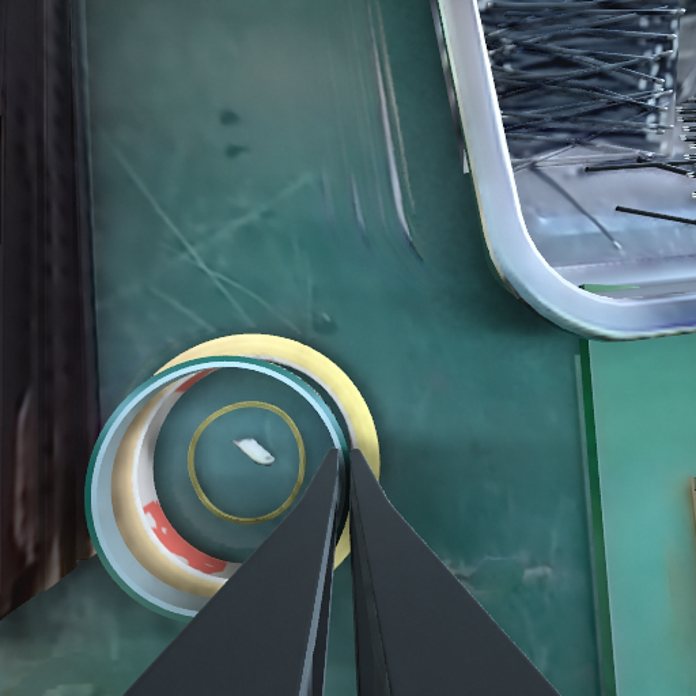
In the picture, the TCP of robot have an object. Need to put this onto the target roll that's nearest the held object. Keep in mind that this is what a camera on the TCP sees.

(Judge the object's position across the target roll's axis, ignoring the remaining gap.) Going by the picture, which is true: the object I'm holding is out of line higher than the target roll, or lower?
lower
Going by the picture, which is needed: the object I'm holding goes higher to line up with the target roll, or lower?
higher
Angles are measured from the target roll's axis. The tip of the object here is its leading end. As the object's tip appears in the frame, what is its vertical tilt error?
Tip tilted up
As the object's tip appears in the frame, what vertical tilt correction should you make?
Tip tilted down
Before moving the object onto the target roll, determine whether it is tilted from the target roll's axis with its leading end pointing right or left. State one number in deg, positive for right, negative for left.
0
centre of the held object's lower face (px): [228, 478]
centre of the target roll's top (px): [248, 464]
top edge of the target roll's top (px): [253, 333]
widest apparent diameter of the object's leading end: 259 px
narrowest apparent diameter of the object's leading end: 244 px
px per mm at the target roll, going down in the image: 2.9
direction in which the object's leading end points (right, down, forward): [-0.07, 0.08, 0.99]
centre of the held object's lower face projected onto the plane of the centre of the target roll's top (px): [232, 475]
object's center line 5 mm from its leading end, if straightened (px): [223, 483]
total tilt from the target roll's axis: 3°
